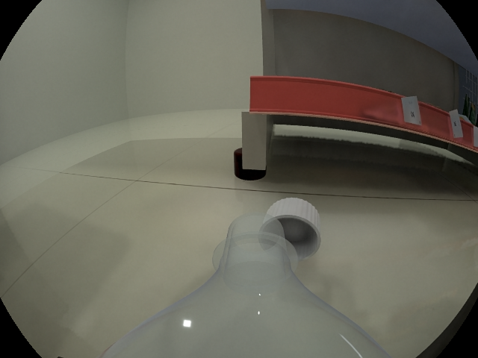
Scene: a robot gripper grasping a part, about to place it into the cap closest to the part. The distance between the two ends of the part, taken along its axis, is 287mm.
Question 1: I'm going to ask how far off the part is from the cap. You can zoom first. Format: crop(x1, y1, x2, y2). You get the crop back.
crop(130, 128, 360, 358)
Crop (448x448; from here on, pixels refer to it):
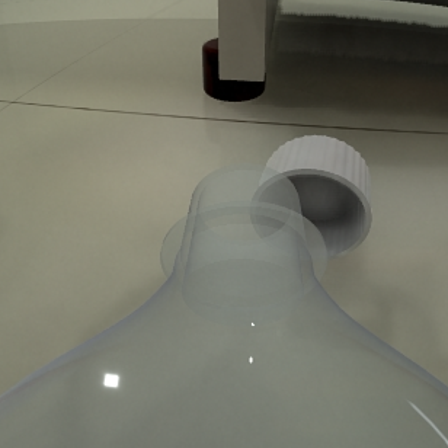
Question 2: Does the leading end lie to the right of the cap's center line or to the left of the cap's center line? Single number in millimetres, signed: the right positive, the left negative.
-15.4
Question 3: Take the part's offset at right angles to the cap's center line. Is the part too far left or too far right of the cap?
left
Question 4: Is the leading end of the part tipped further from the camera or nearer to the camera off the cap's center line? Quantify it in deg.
3° further
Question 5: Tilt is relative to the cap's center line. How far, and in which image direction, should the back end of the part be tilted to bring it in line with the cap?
15° to the left
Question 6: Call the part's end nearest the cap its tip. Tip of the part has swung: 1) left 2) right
1
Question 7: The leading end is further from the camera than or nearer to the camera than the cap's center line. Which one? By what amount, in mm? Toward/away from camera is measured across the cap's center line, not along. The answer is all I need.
2.4 mm nearer
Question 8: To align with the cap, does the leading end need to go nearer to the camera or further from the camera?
Further
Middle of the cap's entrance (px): x=309, y=220
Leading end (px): x=245, y=208
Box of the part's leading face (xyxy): [190, 163, 299, 245]
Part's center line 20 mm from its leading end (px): x=243, y=276
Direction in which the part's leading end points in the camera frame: [0.09, -0.40, 0.91]
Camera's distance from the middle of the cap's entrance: 8.8 cm
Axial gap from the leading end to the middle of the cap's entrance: 4.9 mm
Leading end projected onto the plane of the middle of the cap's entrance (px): x=250, y=195
